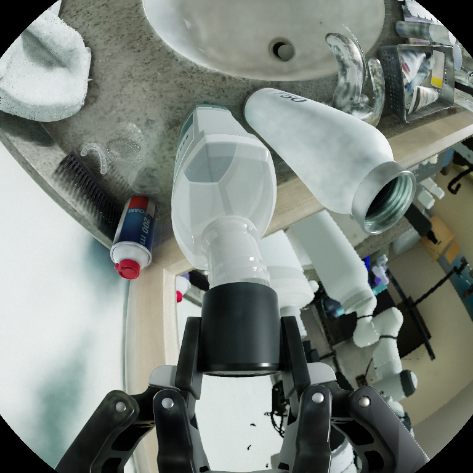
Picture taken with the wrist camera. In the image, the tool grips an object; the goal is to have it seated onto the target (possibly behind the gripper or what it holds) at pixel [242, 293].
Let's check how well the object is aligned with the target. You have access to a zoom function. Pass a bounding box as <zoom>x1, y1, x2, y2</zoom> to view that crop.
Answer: <zoom>170, 230, 340, 400</zoom>
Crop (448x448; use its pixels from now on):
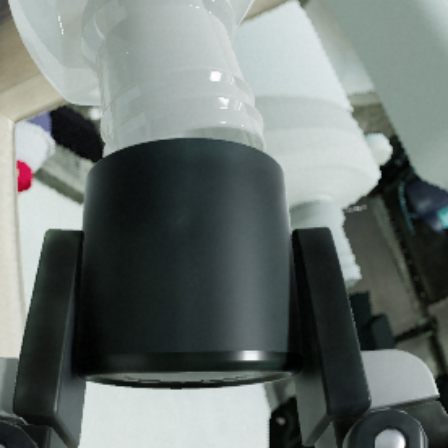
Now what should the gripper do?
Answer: Tilt the object's rear end 11° right, pivoting on its leading end. Shift the object 2 mm right and 2 mm away from the camera. Then slide it straight on.
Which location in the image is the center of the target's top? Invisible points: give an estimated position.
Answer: [190, 169]
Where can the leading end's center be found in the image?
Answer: [185, 186]
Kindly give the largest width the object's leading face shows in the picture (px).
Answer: 198
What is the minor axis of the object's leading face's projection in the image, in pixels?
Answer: 86
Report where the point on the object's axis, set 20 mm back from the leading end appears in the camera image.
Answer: [186, 277]
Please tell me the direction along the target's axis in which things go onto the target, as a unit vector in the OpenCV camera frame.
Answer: [-0.20, -0.70, 0.68]
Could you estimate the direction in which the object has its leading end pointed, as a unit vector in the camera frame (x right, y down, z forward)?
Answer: [-0.01, -0.72, 0.69]
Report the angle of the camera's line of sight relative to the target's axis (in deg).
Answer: 63
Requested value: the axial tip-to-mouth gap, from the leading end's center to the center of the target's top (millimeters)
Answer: 5
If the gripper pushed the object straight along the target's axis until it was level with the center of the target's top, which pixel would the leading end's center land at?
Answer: [180, 166]
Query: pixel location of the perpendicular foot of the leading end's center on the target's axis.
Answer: [195, 188]
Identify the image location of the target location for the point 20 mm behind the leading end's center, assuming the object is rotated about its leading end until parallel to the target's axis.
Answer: [206, 274]
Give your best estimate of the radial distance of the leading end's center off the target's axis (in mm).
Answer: 3
